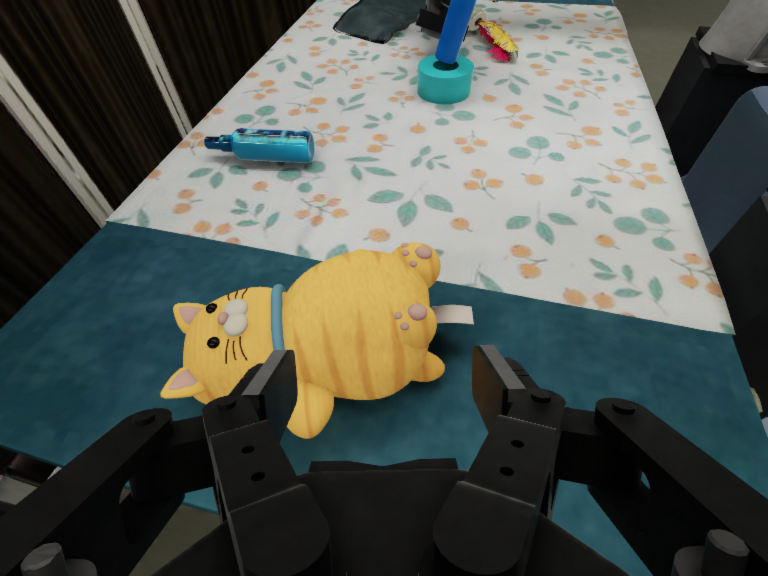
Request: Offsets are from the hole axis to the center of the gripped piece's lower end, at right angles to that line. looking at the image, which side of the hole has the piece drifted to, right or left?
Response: left

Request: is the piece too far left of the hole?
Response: yes

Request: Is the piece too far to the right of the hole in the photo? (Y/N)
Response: N

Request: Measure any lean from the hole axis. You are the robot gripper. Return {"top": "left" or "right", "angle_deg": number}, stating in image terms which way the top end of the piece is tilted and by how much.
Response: {"top": "right", "angle_deg": 14}

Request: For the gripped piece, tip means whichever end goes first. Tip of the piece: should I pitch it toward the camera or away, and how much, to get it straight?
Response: Away, 7°
